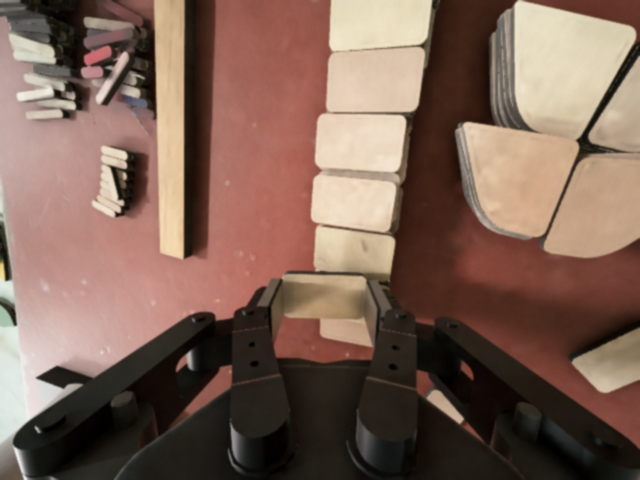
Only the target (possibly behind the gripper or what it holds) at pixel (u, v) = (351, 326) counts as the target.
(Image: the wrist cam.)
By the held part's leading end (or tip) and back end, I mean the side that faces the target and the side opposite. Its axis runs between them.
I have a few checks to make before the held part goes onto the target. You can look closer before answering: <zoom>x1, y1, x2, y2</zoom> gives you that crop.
<zoom>180, 130, 430, 380</zoom>
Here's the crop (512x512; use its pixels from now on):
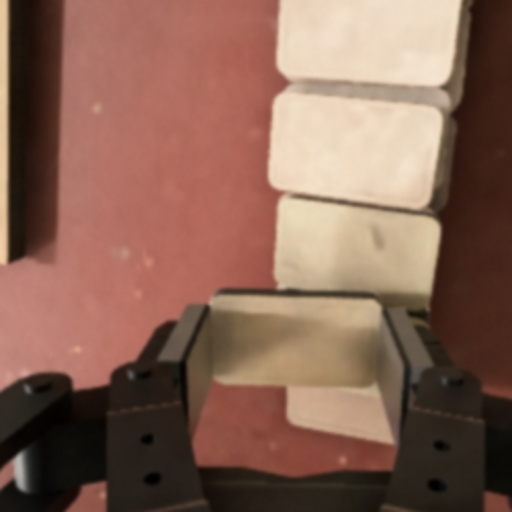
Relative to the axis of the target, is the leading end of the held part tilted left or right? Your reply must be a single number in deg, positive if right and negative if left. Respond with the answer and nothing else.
-16
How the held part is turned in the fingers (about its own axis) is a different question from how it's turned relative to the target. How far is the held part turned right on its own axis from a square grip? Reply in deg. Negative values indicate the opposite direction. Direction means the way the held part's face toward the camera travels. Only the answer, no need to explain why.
1
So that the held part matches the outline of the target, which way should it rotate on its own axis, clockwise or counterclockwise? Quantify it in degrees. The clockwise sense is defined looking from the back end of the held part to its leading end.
Counterclockwise, 1 degree
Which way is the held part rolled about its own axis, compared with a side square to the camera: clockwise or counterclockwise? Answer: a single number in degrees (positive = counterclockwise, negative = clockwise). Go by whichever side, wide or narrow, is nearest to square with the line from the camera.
-1
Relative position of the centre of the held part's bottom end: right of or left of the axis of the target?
Left
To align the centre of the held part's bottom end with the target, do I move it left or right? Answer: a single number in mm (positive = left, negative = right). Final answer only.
-24.5
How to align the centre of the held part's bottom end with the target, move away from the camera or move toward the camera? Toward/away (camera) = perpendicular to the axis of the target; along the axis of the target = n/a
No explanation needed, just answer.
Away
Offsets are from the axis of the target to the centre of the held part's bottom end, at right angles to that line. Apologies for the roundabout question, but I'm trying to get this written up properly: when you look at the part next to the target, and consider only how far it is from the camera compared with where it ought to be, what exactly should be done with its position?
Move it farther from the camera
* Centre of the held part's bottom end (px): (295, 334)
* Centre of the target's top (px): (350, 401)
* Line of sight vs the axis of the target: 33 degrees
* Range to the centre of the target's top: 20.7 cm
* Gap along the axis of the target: 34.3 mm
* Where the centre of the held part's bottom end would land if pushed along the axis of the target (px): (321, 292)
